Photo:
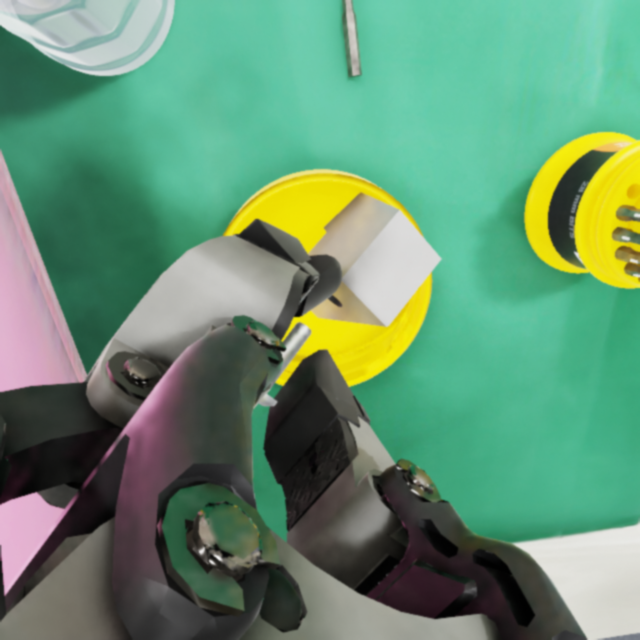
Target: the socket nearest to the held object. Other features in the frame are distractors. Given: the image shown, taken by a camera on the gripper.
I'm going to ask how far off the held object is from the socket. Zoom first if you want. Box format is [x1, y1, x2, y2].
[260, 250, 370, 360]
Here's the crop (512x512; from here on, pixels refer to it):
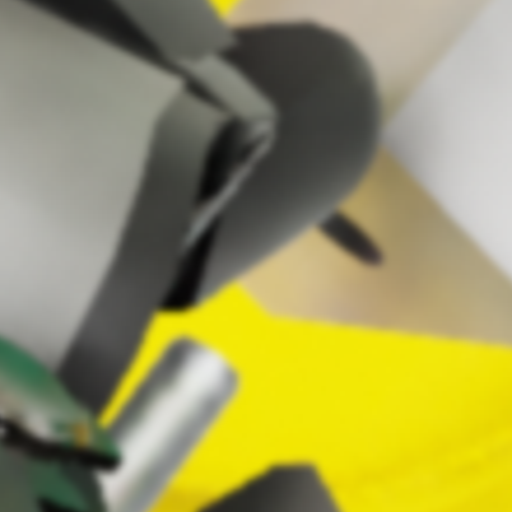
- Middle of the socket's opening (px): x=341, y=231
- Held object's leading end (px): x=211, y=356
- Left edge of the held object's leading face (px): x=177, y=330
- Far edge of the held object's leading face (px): x=207, y=361
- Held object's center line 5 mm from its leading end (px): x=158, y=426
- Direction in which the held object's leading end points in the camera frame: [0.58, -0.79, 0.19]
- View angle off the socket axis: 75°
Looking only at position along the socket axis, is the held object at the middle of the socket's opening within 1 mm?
No
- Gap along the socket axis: 11.7 mm
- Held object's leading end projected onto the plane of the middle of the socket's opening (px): x=340, y=202
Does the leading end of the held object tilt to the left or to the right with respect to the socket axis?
Left
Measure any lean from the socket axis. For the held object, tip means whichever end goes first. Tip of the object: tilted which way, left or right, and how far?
3° to the left
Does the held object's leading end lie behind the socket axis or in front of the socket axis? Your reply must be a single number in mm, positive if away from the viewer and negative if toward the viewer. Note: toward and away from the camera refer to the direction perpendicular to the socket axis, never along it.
-4.6
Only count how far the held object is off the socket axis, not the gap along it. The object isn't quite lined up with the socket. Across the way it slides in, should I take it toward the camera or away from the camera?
away
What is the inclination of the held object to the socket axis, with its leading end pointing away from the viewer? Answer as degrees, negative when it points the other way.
-1
